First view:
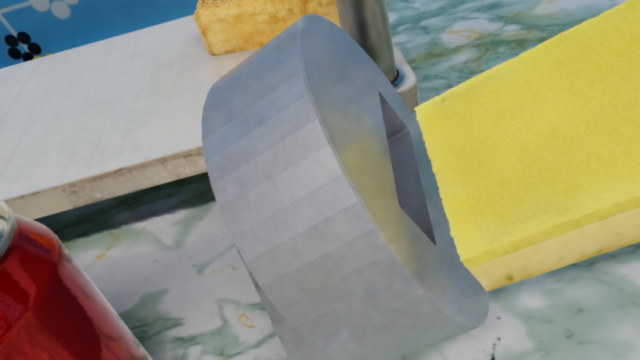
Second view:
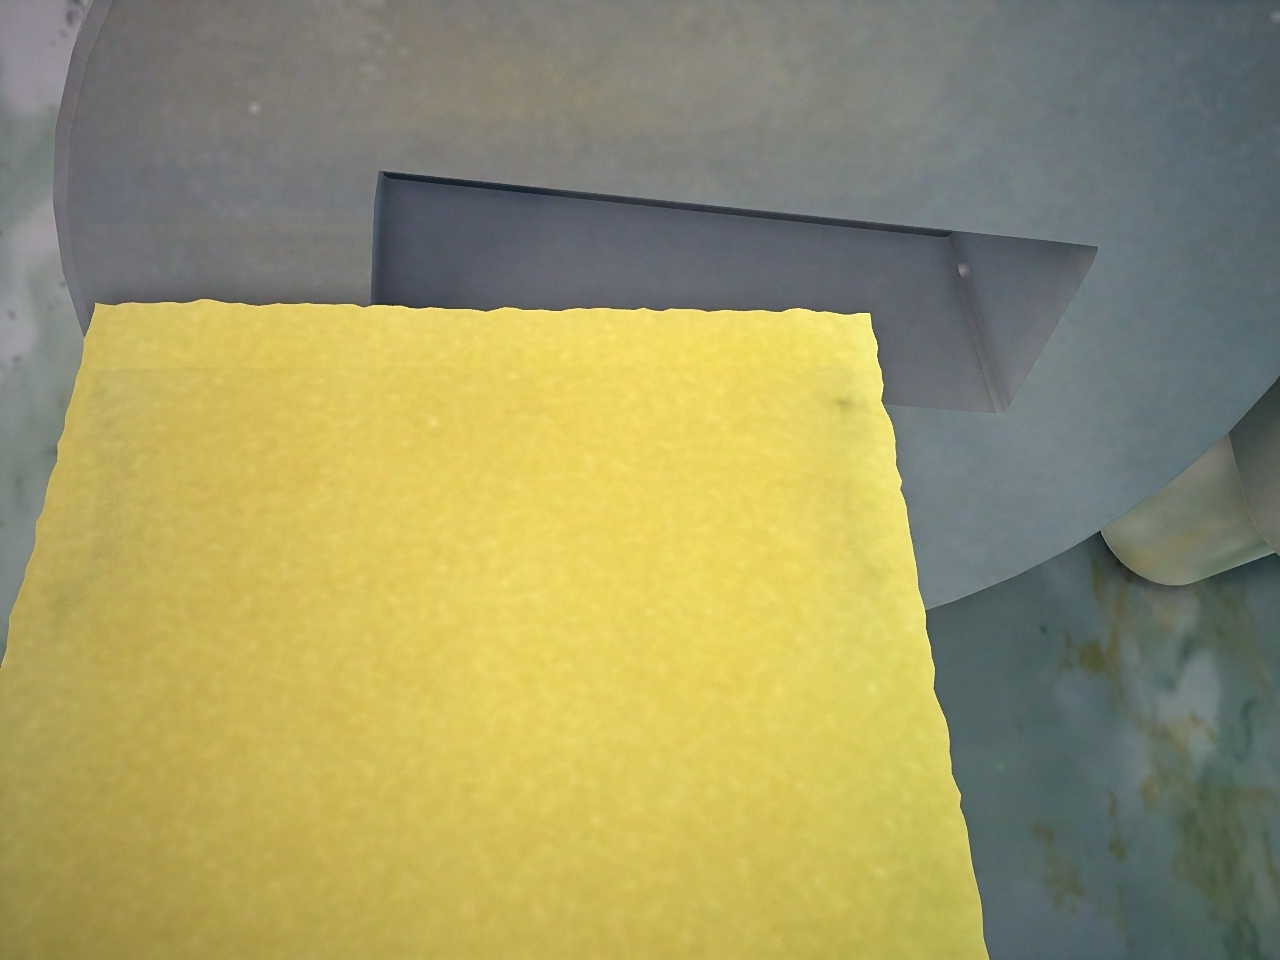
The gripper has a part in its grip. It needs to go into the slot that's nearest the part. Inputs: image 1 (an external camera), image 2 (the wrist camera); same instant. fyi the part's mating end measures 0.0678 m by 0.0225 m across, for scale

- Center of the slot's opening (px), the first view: [404, 160]
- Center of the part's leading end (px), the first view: [444, 192]
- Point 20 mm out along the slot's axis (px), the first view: [453, 133]
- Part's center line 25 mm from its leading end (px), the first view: [518, 161]
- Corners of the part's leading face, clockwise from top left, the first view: [413, 107], [435, 144], [482, 294], [457, 260]
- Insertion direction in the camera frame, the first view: [-0.80, 0.47, 0.38]
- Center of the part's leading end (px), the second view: [493, 378]
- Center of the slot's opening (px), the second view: [726, 304]
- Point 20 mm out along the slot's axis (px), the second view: [749, 457]
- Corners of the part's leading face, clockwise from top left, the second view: [95, 294], [872, 308], [829, 451], [147, 443]
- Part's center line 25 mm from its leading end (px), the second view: [487, 614]
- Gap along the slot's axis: 0.011 m
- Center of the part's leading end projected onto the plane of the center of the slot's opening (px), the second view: [493, 300]
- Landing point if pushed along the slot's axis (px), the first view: [416, 206]

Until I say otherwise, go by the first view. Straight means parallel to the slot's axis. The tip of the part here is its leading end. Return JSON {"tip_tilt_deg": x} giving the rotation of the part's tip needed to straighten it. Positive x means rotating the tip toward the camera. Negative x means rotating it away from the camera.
{"tip_tilt_deg": -3}

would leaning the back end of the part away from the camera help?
no

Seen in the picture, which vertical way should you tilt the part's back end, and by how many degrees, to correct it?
Up, 5°

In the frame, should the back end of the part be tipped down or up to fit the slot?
up

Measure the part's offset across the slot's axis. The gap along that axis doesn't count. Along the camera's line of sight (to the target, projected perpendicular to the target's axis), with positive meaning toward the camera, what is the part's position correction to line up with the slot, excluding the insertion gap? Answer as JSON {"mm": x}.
{"mm": -16}

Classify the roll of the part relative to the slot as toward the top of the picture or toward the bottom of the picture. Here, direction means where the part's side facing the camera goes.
Down
